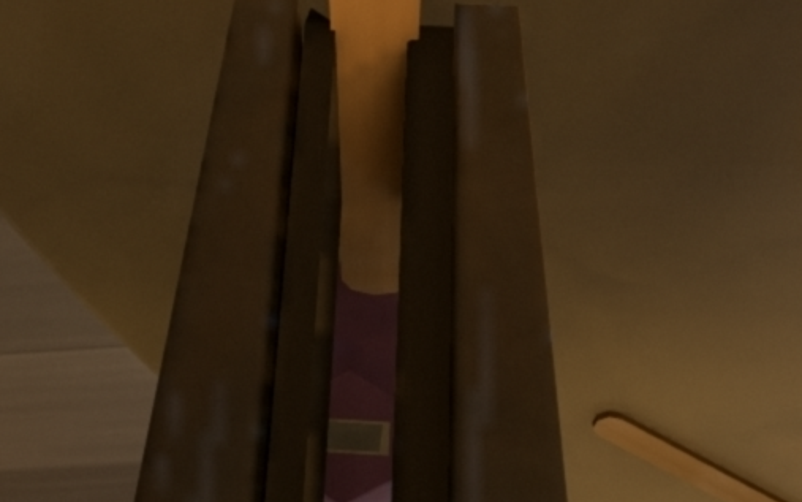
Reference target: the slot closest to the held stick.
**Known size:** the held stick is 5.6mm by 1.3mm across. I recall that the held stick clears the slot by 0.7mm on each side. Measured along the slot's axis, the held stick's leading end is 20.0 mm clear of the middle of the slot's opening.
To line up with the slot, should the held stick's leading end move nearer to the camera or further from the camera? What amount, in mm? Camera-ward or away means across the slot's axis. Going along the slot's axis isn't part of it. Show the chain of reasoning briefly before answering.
Leading end at [374, 287], slot at [345, 436]
Gap along the axis ≈ 20.0 mm
Pushed straight in, it lands at [370, 357]
Its miss has a component of 80.0 px further from the camera
Scale that way ≈ 10.19 px/mm
Offset = 80.0 / 10.19 = 7.9 mm
Answer: 7.9 mm nearer
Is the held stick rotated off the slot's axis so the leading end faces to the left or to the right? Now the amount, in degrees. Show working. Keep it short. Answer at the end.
Leading end at [374, 287]
30 mm back along its center line: [375, 111]
If it were straight, that would be at [383, 139]
The difference has a component of 9.4 px to the left
At about 14.32 px/mm, that's 9.4 / 14.32 = 0.7 mm
Its rear end leans asin(0.7 / 30) = 1° that way, so its leading end points to the right
Answer: 1 deg right
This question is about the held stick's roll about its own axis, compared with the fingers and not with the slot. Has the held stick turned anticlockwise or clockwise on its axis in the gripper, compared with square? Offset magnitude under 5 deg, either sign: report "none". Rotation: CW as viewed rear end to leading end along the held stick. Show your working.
Across its leading end, its midline runs from [348, 286] to [400, 289]
Square in the fingers, that would run from [348, 286] to [400, 288]
So it's rolled about 1° clockwise
Answer: none
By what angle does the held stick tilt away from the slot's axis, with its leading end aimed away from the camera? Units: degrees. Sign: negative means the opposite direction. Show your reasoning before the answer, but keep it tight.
Leading end at [374, 287]
30 mm back along its center line: [375, 111]
If it were straight, that would be at [383, 139]
The difference has a component of 27.8 px further from the camera
At about 12.92 px/mm, that's 27.8 / 12.92 = 2.2 mm
Its rear end leans asin(2.2 / 30) = 4° that way, so its leading end points nearer to the camera
Answer: -4
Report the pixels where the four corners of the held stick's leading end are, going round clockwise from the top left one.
[349, 279], [401, 282], [400, 296], [348, 293]
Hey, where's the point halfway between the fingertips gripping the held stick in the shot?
[375, 104]
